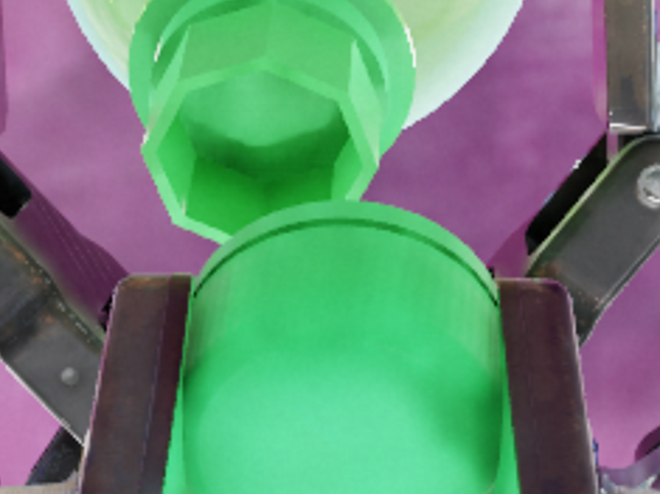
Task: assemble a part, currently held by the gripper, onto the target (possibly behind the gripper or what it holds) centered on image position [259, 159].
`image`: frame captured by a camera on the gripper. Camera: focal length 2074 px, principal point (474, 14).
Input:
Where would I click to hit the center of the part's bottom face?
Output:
(345, 332)
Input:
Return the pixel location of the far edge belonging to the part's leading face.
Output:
(331, 455)
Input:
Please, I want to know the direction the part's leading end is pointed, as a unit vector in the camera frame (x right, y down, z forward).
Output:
[-0.02, -0.49, 0.87]
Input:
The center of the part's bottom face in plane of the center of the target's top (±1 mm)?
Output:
no
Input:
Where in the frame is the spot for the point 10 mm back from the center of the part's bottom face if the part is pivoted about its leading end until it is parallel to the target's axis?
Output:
(341, 401)
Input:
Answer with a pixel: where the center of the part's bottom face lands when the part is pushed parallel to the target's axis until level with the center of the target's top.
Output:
(356, 165)
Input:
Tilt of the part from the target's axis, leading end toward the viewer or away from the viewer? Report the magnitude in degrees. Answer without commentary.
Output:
1° toward
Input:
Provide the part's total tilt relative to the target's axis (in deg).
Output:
1
